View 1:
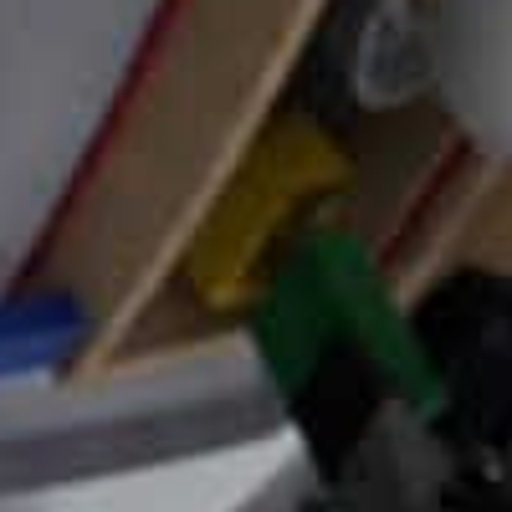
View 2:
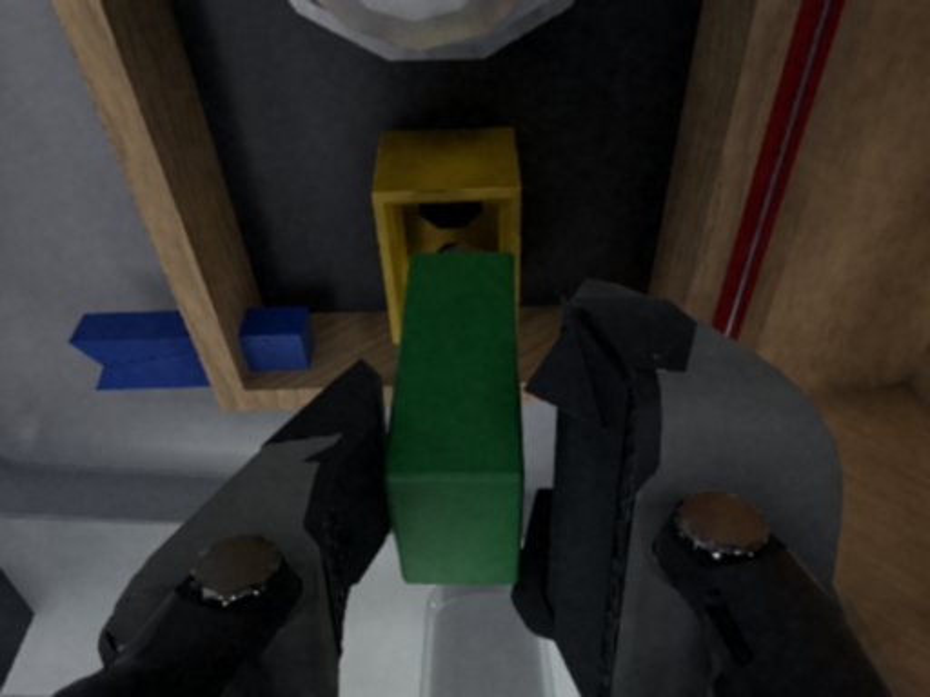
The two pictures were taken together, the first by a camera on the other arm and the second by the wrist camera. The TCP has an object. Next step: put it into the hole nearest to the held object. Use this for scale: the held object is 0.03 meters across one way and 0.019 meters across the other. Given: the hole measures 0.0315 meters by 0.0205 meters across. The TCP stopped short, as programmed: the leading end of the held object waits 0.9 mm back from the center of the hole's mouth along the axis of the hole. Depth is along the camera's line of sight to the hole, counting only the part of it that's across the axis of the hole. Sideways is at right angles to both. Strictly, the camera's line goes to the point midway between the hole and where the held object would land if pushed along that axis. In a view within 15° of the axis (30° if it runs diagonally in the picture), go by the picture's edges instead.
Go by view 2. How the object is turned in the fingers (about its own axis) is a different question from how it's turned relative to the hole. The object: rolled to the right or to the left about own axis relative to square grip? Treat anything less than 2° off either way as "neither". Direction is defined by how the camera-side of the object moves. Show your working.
Across its leading end, its midline runs from (439, 285) to (489, 285)
Square in the fingers, that would run from (439, 285) to (489, 285)
So it's rolled about 0°
Answer: neither
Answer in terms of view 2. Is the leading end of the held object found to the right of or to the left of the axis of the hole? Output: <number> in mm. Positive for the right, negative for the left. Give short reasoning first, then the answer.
Leading end at (464, 285), hole at (451, 273)
Gap along the axis ≈ 0.9 mm
Pushed straight in, it lands at (464, 282)
Its miss has a component of 13.2 px to the right
Scale that way ≈ 5.01 px/mm
Offset = 13.2 / 5.01 = 2.6 mm
Answer: +2.6
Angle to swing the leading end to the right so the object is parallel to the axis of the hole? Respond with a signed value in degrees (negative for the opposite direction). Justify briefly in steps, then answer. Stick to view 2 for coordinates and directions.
Leading end at (464, 285)
50 mm back along its center line: (457, 497)
If it were straight, that would be at (467, 497)
The difference has a component of 9.6 px to the left
At about 6.68 px/mm, that's 9.6 / 6.68 = 1.4 mm
Its rear end leans asin(1.4 / 50) = 2° that way, so its leading end points to the right
Answer: -2
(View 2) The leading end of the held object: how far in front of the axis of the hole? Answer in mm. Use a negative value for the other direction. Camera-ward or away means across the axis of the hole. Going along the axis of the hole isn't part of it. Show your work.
View 2: leading end at (464, 285), hole at (451, 273)
View 1: leading end at (285, 250), hole at (282, 242)
Let g be the gap along the axis, d the offset away from view 2's camera, and s the offset to the right in view 2
s ≈ 2.6 mm
In view 2 it looks 2.3 mm out along the axis: 0.62 g + 0.79 d - 0.01 s = 2.3
In view 1 it looks 2.1 mm out along the axis: 0.93 g + 0.2 d + 0.3 s = 2.1
Solving: g = 0.9 mm, d = 2.2 mm
Answer: -2.2
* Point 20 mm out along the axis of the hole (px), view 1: (323, 308)
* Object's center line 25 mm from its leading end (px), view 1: (333, 333)
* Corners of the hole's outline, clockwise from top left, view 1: (290, 196), (343, 183), (275, 283), (220, 298)
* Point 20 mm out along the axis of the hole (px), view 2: (450, 343)
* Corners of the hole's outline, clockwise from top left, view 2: (385, 203), (508, 199), (506, 333), (403, 336)
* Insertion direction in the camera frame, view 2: [-0.01, -0.70, 0.72]
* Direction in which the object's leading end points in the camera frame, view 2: [0.02, -0.70, 0.71]
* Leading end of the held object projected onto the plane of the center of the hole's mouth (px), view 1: (283, 248)
